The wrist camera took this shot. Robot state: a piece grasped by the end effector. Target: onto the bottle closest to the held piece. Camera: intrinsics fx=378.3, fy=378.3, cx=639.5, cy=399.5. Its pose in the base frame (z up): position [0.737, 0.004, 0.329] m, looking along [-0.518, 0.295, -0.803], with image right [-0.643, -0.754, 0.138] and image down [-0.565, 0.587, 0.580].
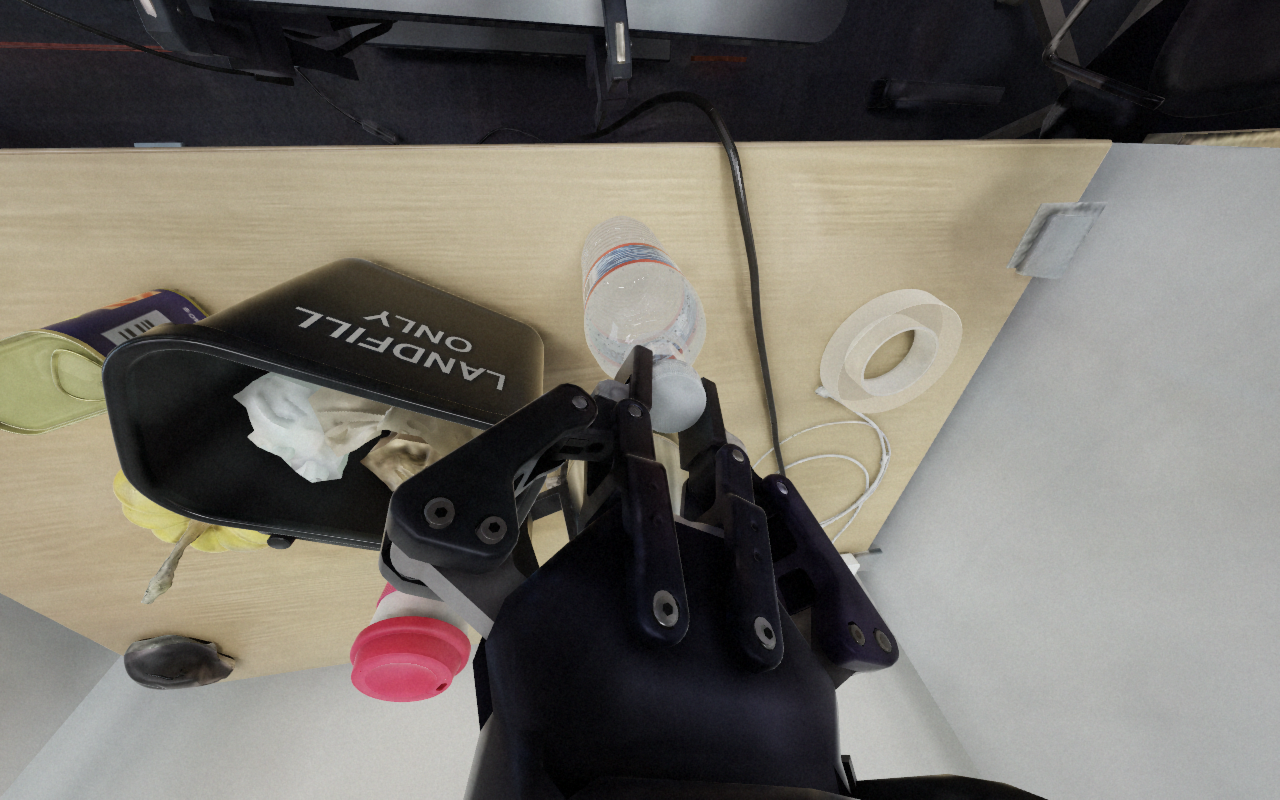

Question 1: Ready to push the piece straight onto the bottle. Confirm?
Not yet. Tilt the piece's tail end 8° away from the camera, pivoting on its leading end. Move the piece 1.7 mm toward the camera. Then push it straight on.
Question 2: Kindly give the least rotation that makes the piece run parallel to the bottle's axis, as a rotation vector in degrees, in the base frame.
[-3, -7, 0]
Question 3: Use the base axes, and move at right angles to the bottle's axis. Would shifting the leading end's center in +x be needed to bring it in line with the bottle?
yes
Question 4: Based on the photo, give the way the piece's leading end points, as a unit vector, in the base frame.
[-0.13, 0.05, -0.99]
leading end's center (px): (667, 390)
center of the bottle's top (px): (661, 373)
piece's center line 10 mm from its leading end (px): (671, 402)
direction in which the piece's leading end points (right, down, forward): [-0.09, -0.47, 0.88]
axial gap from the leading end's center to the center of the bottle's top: 10.9 mm
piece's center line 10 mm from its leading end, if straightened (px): (672, 404)
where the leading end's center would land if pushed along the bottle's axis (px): (662, 376)
